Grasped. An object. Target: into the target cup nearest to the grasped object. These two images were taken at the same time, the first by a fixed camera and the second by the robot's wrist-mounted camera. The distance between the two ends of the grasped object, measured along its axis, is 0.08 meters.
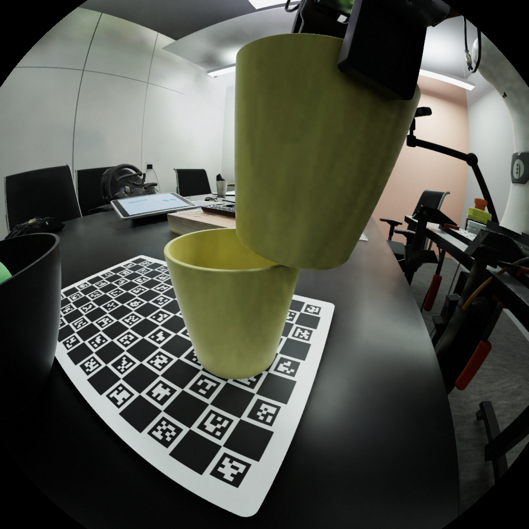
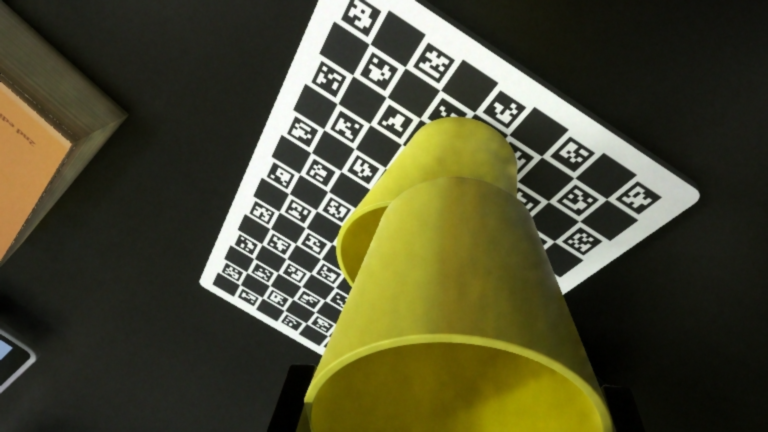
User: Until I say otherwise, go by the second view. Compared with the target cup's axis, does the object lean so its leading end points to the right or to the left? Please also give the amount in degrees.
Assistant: left, 10°
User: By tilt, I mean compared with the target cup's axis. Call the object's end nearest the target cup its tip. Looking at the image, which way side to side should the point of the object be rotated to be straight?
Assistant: Right
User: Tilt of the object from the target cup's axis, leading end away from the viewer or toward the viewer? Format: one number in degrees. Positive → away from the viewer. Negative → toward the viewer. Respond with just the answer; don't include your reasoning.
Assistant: 7
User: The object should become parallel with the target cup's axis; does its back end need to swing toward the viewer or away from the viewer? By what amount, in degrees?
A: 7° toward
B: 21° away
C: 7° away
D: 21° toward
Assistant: C
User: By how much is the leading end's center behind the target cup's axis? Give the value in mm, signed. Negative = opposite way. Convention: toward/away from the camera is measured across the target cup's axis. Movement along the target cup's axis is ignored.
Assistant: -31.9
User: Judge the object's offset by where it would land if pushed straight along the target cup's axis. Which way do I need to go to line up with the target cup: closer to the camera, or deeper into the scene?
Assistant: Deeper into the scene.
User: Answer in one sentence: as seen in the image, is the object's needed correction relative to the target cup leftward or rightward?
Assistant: Its needed correction is leftward.
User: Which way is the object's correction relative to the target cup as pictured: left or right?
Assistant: Left
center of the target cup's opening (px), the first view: (234, 243)
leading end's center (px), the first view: (293, 239)
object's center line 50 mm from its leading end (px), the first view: (316, 138)
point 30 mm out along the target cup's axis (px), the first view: (235, 188)
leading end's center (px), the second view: (455, 239)
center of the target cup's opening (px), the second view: (422, 272)
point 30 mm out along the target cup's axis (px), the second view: (402, 328)
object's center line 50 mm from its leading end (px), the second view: (453, 345)
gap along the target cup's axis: 7.0 mm
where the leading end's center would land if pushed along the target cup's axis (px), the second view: (459, 227)
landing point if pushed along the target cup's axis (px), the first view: (292, 252)
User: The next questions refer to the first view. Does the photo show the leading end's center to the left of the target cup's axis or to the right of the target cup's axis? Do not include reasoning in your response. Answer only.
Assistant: right
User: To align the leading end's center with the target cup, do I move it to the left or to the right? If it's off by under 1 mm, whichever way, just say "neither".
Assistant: left
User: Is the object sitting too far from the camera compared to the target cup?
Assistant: No
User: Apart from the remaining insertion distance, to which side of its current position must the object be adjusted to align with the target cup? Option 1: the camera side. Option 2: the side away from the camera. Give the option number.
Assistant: 2
